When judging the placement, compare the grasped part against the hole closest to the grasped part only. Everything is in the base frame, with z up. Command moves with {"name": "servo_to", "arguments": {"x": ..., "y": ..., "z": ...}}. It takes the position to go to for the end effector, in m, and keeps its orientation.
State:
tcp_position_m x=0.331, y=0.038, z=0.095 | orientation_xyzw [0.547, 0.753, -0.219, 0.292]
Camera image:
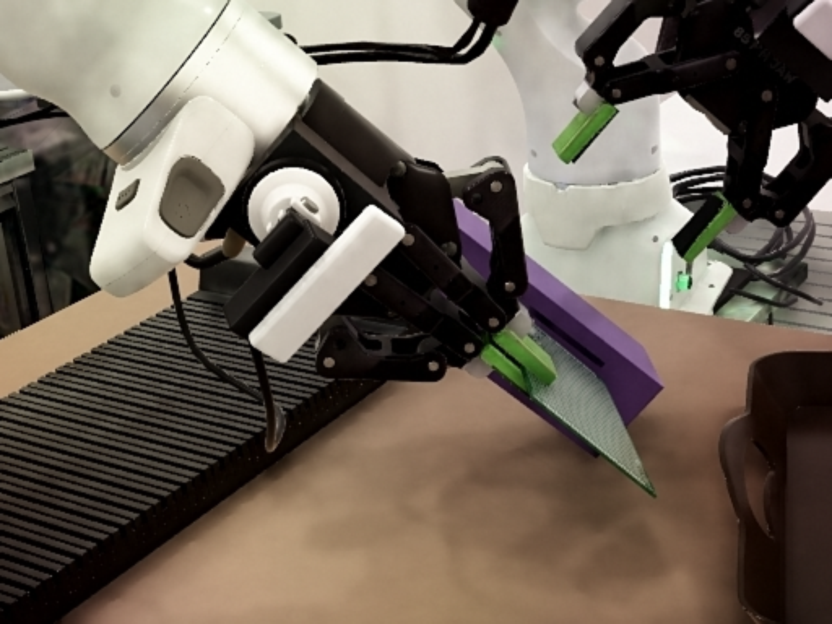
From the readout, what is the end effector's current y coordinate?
0.038 m
